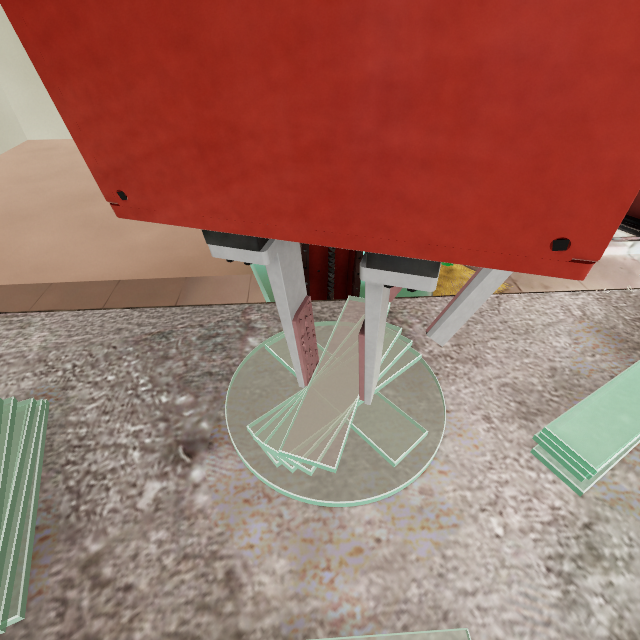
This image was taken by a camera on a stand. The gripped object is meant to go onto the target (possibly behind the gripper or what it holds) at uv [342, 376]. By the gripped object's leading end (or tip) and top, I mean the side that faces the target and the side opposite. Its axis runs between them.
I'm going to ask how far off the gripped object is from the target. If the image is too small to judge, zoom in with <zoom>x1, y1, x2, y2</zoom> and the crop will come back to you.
<zoom>190, 220, 500, 530</zoom>
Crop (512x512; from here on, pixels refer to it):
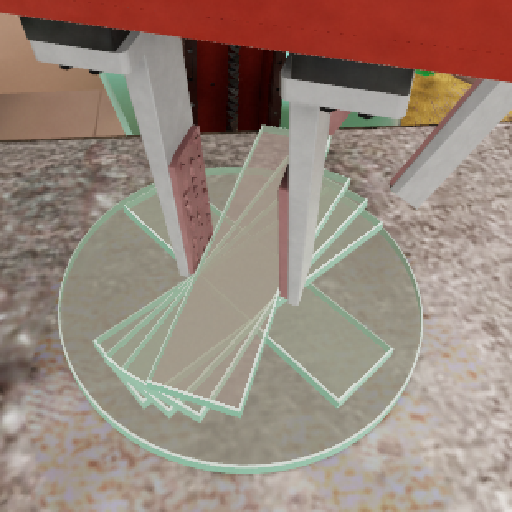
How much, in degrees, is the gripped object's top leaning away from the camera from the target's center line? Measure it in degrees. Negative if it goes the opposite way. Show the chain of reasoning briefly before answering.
If it were straight, the gripped object would be seen about 41° from end-on
It's seen about 38° from end-on
Its top leans 41 - 38 = 3° nearer to the camera, so its leading end points further from the camera
So: -3
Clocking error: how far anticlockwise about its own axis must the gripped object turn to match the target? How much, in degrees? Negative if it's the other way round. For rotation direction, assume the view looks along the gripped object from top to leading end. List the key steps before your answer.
Across its leading end, its midline runs from (215, 237) to (294, 255)
Matched to the target, that would run from (218, 231) to (291, 261)
So it's rolled about 11° anticlockwise
So: -11
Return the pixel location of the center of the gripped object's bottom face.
(253, 246)
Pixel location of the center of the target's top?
(251, 259)
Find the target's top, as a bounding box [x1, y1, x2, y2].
[117, 154, 350, 416]
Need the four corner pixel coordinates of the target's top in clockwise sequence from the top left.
(285, 154), (350, 177), (200, 416), (117, 369)
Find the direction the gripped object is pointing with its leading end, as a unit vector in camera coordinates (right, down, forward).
[0.08, 0.72, 0.69]
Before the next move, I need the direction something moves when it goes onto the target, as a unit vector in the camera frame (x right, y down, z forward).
[0.00, 0.75, 0.66]
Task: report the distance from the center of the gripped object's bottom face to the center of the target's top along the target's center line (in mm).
7.3
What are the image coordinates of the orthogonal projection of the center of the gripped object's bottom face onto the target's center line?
(252, 245)
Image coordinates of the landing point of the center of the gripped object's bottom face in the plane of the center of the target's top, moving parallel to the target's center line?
(253, 259)
